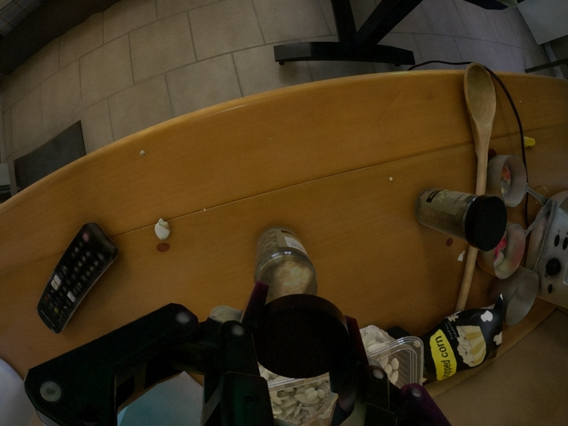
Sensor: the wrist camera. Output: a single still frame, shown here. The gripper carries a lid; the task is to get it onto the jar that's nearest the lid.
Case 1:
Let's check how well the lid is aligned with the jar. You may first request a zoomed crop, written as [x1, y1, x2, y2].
[220, 240, 400, 420]
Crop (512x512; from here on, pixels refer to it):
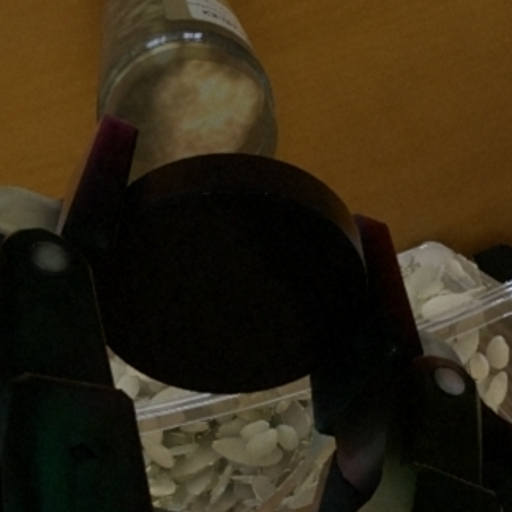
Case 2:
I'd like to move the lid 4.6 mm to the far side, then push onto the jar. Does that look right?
Not yet. That move goes the wrong way. Tilt the lid's rear end 9.4° right, pivoting on its leading end. Shift the lid 4.6 mm to the near side. Then guide it straight on.
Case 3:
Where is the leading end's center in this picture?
[227, 263]
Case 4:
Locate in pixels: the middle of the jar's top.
[191, 141]
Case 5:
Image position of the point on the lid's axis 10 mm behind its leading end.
[226, 303]
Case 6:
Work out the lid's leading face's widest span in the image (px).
267 px
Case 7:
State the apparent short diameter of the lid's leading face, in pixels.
202 px
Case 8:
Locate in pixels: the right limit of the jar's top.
[277, 120]
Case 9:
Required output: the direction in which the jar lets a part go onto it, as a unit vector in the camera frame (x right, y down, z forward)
[-0.09, -0.17, 0.98]
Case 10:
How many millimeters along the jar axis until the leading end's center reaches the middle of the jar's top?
36.9 mm
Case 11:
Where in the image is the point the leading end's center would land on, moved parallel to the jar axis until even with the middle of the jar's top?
[201, 159]
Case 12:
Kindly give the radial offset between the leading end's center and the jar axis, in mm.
4.7 mm
